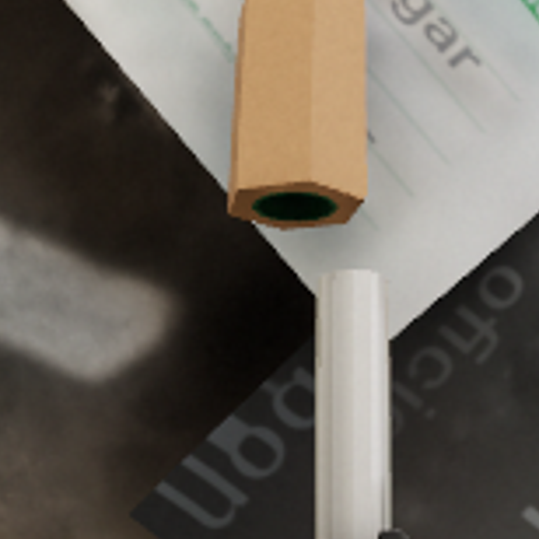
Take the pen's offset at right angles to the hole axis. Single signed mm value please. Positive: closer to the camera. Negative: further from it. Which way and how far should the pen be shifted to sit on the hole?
-2.4

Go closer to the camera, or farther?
Farther.

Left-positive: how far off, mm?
-8.5 mm

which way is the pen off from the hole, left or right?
right
